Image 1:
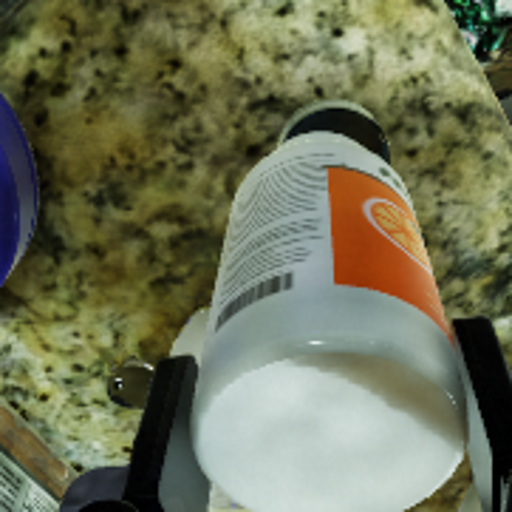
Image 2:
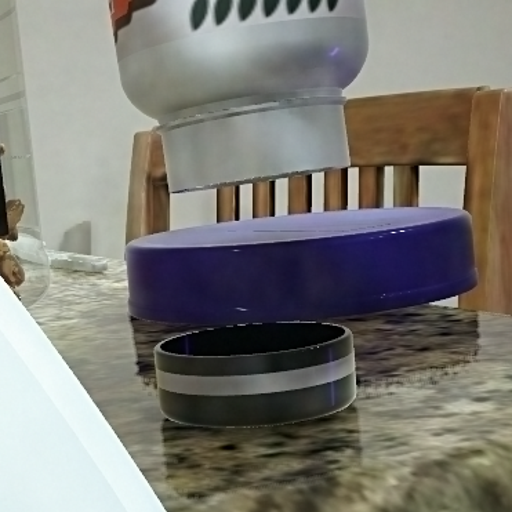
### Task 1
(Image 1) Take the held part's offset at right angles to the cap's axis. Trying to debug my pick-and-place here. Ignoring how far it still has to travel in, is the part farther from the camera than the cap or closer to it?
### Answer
Closer
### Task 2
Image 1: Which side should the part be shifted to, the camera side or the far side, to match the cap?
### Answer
The far side, 5.2 mm.
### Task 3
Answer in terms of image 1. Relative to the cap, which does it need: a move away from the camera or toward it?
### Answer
away
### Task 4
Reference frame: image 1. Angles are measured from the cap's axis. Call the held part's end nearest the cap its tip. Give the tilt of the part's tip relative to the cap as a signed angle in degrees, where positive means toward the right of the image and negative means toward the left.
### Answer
+4°
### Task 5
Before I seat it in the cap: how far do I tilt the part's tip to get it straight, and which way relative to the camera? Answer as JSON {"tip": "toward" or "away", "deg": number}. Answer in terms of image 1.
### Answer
{"tip": "away", "deg": 2}
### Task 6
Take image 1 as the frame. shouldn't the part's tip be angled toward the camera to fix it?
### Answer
no
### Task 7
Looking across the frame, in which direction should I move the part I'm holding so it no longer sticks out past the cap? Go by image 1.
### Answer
To the right.
